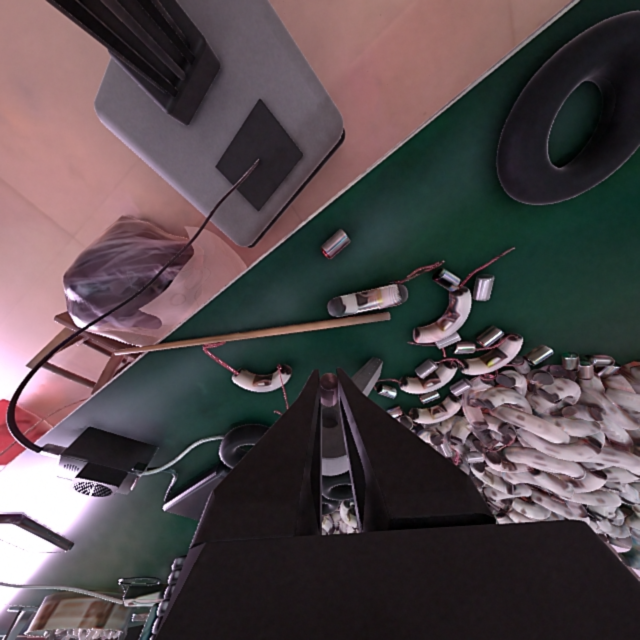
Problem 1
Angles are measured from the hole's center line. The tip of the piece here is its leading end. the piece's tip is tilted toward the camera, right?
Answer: no
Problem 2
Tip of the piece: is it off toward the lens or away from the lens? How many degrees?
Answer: Away from the lens, 10°
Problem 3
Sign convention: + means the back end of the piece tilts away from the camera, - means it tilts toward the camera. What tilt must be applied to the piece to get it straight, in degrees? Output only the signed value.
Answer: +10
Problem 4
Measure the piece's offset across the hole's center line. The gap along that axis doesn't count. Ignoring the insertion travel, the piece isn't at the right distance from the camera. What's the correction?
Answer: Move it farther from the camera.
